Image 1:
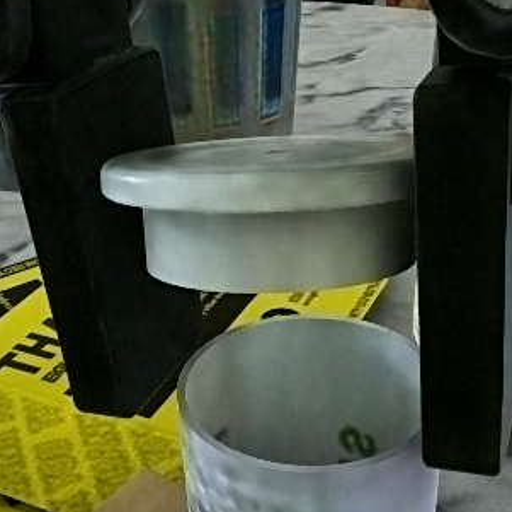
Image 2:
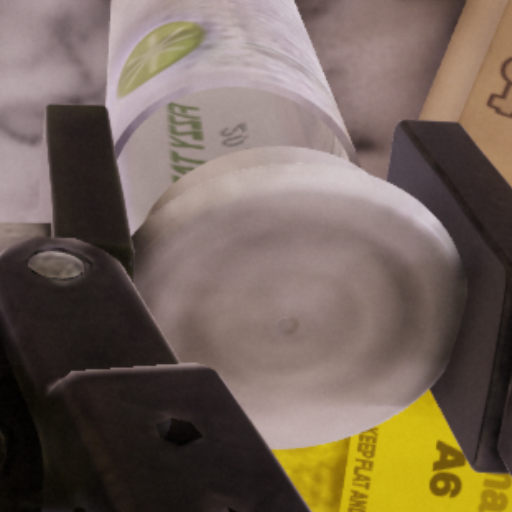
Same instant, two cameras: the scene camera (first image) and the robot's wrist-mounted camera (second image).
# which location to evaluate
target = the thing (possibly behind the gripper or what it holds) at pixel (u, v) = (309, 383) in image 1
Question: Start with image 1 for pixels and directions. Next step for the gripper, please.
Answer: Tilt the held cap's tail end 15° to the near side, pivoting on its leading end. Shift the held cap 2.9 mm right. Then guide it straight in.
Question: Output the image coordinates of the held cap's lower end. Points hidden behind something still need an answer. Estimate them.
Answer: [280, 258]
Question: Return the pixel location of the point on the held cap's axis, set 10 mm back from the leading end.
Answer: [276, 160]
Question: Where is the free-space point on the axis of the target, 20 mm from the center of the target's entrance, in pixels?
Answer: [308, 220]
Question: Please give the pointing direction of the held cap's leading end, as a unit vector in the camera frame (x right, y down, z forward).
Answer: [0.05, 0.96, 0.26]
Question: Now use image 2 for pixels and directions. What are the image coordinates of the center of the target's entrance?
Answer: [231, 200]
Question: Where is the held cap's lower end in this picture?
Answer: [268, 253]
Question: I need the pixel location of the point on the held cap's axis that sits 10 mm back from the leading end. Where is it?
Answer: [284, 319]
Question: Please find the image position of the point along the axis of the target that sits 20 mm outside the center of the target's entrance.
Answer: [244, 280]
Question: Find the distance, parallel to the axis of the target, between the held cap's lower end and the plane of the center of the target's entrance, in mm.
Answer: 15.9 mm
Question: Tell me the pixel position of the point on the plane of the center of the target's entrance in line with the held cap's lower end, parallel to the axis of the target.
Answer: [255, 192]
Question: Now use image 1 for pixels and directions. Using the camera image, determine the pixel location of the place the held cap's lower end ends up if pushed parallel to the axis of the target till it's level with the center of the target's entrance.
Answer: [283, 385]
